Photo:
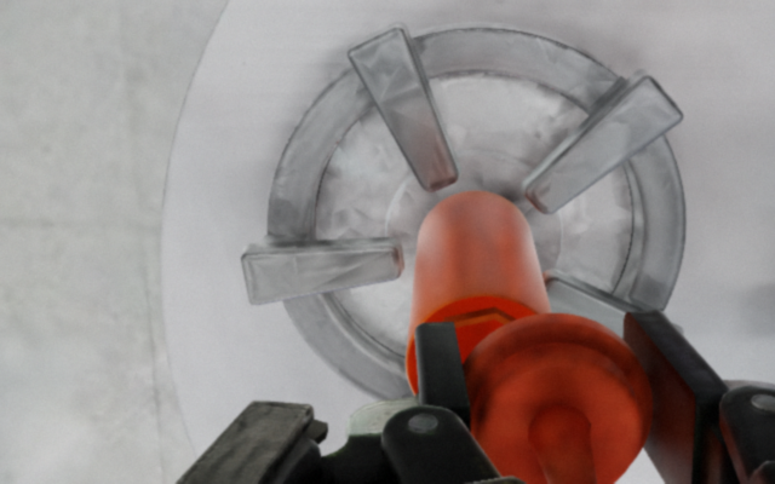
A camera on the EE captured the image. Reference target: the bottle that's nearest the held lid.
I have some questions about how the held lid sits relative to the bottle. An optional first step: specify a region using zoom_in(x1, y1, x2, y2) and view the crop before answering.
zoom_in(320, 54, 750, 484)
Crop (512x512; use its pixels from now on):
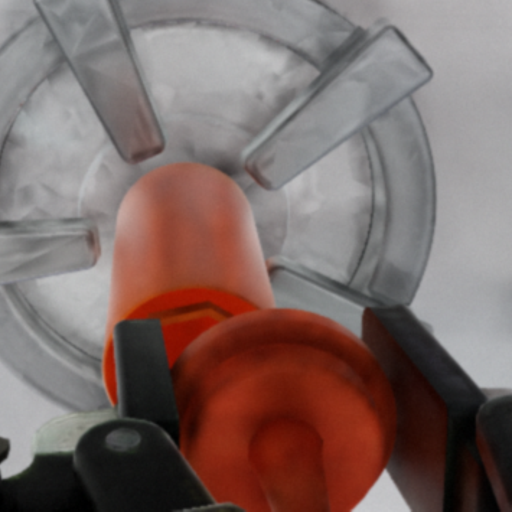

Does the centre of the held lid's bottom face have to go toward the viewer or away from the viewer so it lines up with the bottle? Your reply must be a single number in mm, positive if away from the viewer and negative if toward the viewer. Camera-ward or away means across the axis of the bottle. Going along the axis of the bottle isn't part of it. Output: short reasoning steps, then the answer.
Leading end at [272, 413], bottle at [196, 381]
Gap along the axis ≈ 31.7 mm
Pushed straight on, it lands at [251, 325]
Its miss has a component of 46.3 px toward the viewer
Scale that way ≈ 4.91 px/mm
Offset = 46.3 / 4.91 = 9.4 mm
=> 9.4

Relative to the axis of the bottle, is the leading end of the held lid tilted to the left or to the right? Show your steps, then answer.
Leading end at [272, 413]
20 mm back along its center line: [299, 481]
If it were straight, that would be at [290, 488]
The difference has a component of 9.7 px to the right
At about 7.51 px/mm, that's 9.7 / 7.51 = 1.3 mm
Its back end leans asin(1.3 / 20) = 4° that way, so its leading end points to the left
=> Left

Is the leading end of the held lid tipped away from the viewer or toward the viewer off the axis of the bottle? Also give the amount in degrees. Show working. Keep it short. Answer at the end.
Leading end at [272, 413]
20 mm back along its center line: [299, 481]
If it were straight, that would be at [290, 488]
The difference has a component of 5.0 px toward the viewer
At about 6.38 px/mm, that's 5.0 / 6.38 = 0.8 mm
Its back end leans asin(0.8 / 20) = 2° that way, so its leading end points away from the viewer
=> Away, 2°
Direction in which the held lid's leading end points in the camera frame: [0.00, -0.28, 0.96]
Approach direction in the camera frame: [0.05, -0.33, 0.94]
